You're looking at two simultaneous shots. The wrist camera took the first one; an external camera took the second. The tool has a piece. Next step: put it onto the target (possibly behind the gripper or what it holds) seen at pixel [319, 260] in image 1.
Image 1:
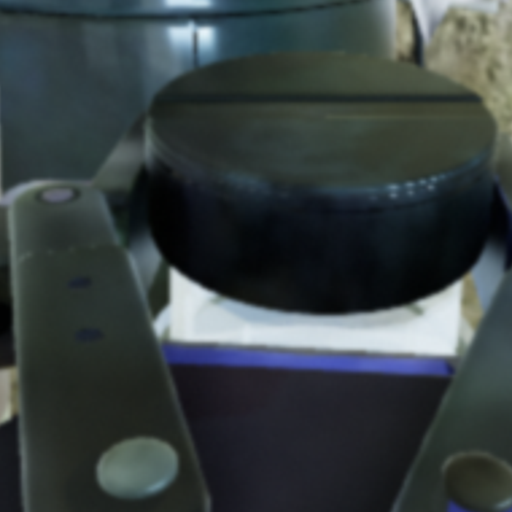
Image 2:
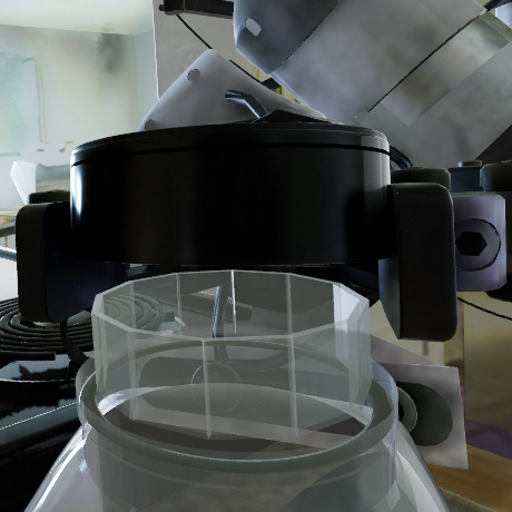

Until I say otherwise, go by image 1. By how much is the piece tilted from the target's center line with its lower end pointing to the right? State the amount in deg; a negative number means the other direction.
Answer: 0

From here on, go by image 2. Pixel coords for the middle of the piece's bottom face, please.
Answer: (220, 254)

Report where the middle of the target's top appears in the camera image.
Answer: (220, 297)

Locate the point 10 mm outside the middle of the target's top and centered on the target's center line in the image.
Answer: (218, 244)

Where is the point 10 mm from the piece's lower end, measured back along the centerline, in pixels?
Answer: (219, 199)

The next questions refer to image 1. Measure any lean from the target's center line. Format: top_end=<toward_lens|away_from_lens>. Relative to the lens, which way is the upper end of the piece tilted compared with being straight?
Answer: top_end=toward_lens

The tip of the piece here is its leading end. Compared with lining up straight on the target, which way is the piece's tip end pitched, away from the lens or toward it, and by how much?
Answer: Away from the lens, 7°

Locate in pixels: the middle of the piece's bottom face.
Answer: (318, 214)

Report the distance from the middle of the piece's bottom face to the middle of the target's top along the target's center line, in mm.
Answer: 8.2 mm

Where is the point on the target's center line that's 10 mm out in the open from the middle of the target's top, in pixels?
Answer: (322, 204)

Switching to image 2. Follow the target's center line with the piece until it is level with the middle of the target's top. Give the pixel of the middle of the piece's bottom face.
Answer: (223, 297)

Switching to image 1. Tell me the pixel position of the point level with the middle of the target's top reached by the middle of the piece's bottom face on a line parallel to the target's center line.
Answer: (316, 259)
